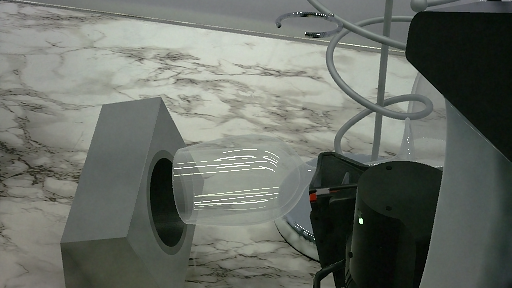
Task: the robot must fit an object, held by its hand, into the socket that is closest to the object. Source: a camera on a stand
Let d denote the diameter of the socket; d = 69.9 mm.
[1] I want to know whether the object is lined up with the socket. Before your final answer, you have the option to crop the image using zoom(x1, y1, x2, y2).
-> zoom(120, 38, 370, 288)
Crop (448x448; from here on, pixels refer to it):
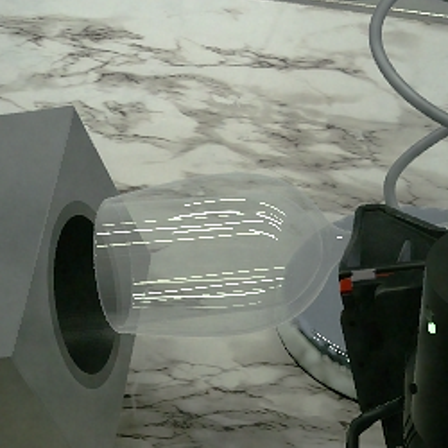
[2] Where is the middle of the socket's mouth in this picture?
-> (86, 294)
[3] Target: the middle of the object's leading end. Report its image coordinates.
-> (113, 265)
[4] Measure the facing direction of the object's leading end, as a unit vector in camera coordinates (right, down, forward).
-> [-0.97, 0.10, 0.20]
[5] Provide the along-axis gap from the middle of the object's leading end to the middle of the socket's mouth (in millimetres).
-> 13.3
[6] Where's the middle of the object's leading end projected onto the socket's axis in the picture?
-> (114, 291)
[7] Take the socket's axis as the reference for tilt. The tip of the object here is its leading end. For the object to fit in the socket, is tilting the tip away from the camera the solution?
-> Yes
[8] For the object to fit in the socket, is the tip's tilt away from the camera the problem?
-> No
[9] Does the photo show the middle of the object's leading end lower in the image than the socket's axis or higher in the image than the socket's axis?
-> Higher
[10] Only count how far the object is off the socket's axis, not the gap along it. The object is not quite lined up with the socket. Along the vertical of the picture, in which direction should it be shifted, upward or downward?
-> Downward
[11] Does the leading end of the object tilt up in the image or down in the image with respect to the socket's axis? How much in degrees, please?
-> 0°
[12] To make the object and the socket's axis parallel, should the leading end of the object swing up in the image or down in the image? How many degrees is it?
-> 0°
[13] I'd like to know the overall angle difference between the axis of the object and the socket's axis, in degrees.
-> 5
